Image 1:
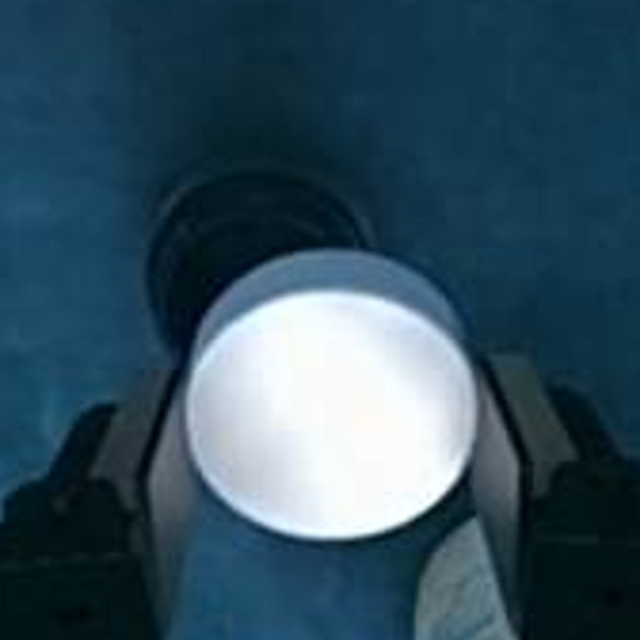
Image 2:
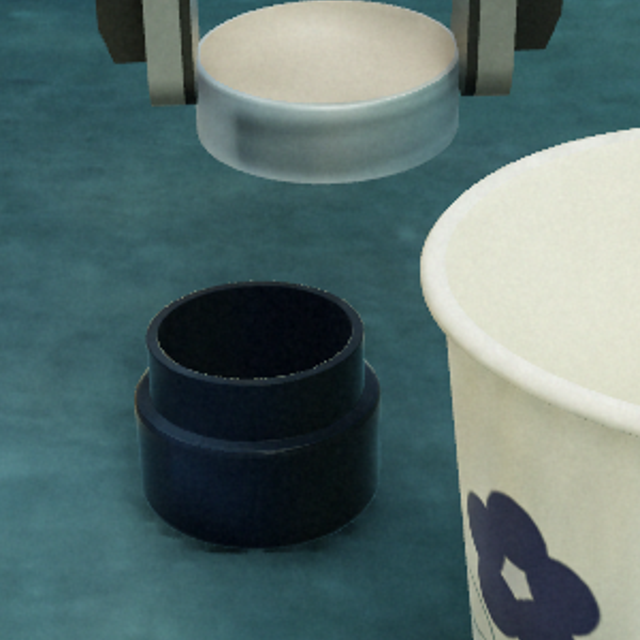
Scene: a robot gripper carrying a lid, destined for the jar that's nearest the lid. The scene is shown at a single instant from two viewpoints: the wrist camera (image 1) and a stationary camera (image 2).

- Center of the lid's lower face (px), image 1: (331, 377)
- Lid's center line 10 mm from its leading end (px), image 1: (332, 414)
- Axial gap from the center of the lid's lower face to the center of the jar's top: 33.7 mm
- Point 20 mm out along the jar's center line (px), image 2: (249, 217)
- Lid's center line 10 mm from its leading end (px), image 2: (326, 62)

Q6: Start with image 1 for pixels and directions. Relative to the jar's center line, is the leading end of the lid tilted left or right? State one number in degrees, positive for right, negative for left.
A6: -0.5

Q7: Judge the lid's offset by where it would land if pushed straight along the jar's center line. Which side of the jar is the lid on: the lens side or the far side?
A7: the lens side

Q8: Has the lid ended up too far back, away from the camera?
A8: No
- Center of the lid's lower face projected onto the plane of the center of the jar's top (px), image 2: (329, 318)
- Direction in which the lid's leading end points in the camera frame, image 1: [0.01, -0.35, 0.94]
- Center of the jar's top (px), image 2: (254, 329)
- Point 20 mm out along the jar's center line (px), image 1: (250, 357)
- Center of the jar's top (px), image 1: (256, 307)

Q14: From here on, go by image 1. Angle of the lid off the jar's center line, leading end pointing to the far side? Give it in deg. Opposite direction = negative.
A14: -3.8

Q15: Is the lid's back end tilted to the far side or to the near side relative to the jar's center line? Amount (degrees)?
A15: 3.8 degrees to the far side
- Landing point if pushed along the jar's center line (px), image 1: (329, 289)
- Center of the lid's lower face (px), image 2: (326, 124)
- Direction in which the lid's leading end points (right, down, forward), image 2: [0.05, 0.78, 0.63]
